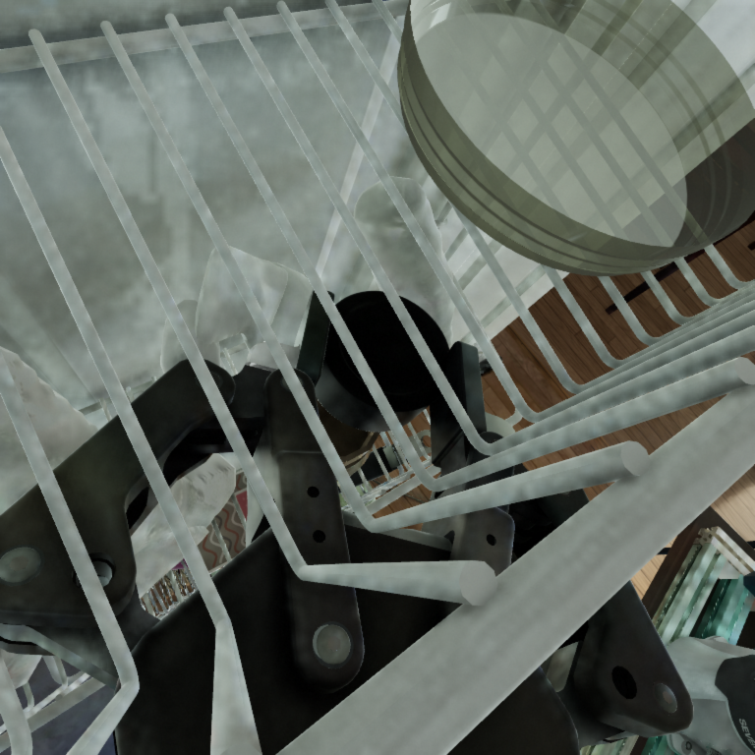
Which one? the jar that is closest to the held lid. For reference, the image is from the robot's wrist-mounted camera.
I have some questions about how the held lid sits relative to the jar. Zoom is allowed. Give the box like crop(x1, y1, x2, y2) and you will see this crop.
crop(260, 240, 500, 480)
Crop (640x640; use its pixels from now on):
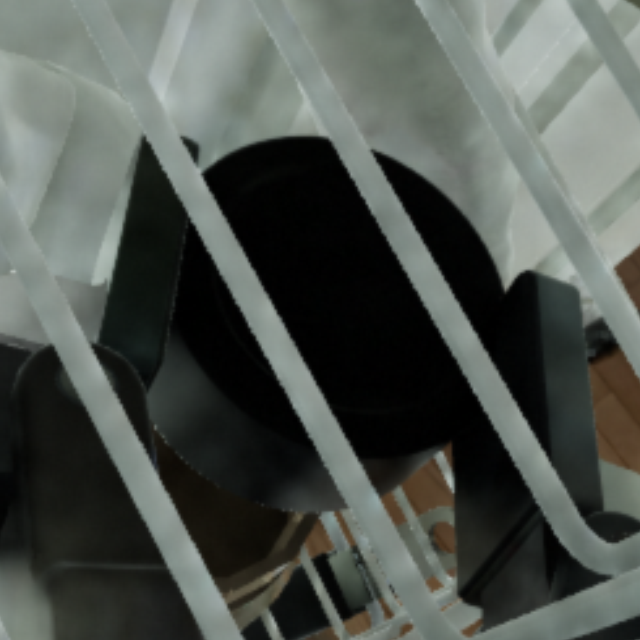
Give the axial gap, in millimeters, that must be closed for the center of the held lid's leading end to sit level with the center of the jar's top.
18.5 mm
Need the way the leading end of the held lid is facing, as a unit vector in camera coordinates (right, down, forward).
[-0.35, 0.44, 0.82]
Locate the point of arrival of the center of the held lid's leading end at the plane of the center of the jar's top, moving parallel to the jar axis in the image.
(258, 401)
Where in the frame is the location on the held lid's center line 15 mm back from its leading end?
(333, 298)
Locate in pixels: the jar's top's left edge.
(55, 442)
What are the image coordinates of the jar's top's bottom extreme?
(193, 594)
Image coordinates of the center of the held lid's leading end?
(291, 354)
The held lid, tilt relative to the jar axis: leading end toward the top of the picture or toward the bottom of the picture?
down
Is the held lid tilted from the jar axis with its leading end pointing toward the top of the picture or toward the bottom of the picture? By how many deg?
down, 6°
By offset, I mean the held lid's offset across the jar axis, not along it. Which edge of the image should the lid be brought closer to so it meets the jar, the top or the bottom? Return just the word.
bottom
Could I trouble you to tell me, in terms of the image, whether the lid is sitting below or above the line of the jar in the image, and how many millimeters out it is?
Above, 8.7 mm
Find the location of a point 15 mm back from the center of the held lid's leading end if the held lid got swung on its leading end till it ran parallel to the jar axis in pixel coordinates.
(323, 309)
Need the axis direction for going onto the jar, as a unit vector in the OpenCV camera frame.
[-0.27, 0.35, 0.90]
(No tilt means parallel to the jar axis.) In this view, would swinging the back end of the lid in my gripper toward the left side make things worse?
No
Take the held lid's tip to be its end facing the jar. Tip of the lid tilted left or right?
Left
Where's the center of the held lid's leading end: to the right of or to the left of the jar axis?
right
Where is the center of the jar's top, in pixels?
(197, 454)
